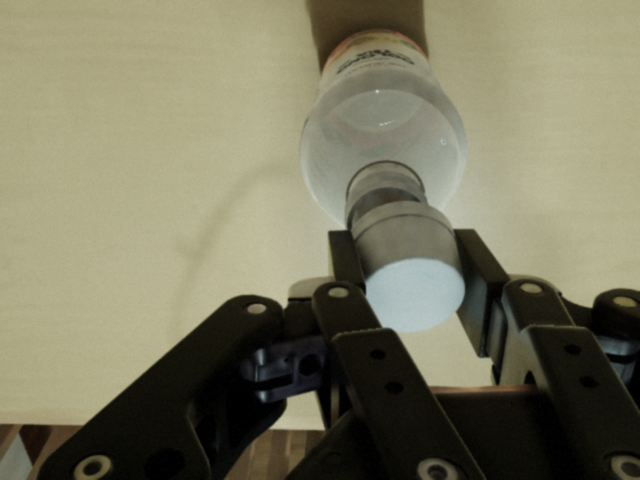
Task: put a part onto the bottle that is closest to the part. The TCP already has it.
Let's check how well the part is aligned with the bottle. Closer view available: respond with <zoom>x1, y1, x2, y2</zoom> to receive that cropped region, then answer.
<zoom>290, 200, 470, 380</zoom>
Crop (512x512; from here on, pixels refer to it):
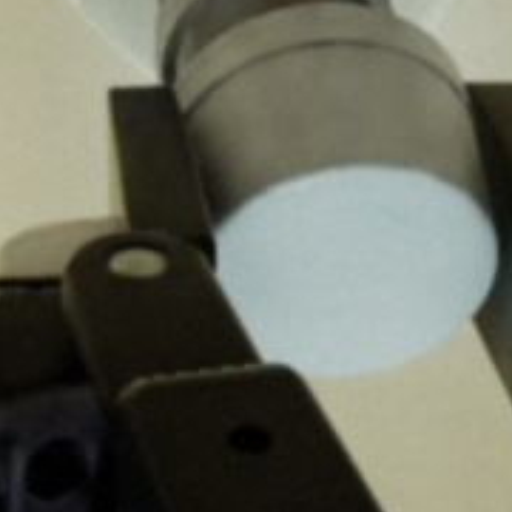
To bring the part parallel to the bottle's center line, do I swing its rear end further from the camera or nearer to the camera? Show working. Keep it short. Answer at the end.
Leading end at [312, 125]
20 mm back along its center line: [341, 256]
If it were straight, that would be at [323, 223]
The difference has a component of 37.2 px further from the camera
At about 8.73 px/mm, that's 37.2 / 8.73 = 4.3 mm
Its rear end leans asin(4.3 / 20) = 12° that way, so its leading end points nearer to the camera
Final answer: nearer
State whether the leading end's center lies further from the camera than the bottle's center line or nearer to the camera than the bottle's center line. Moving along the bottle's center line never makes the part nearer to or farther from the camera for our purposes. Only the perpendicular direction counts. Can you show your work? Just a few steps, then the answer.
Leading end at [312, 125], bottle at [277, 71]
Gap along the axis ≈ 3.6 mm
Pushed straight on, it lands at [310, 109]
Its miss has a component of 41.9 px further from the camera
Scale that way ≈ 8.17 px/mm
Offset = 41.9 / 8.17 = 5.1 mm
Final answer: further
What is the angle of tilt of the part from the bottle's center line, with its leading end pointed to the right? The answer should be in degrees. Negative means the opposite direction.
-4
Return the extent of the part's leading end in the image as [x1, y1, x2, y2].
[161, 0, 466, 235]
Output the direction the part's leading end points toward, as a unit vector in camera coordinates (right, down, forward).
[-0.03, -0.64, 0.77]
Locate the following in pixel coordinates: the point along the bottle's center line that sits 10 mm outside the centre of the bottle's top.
[280, 114]
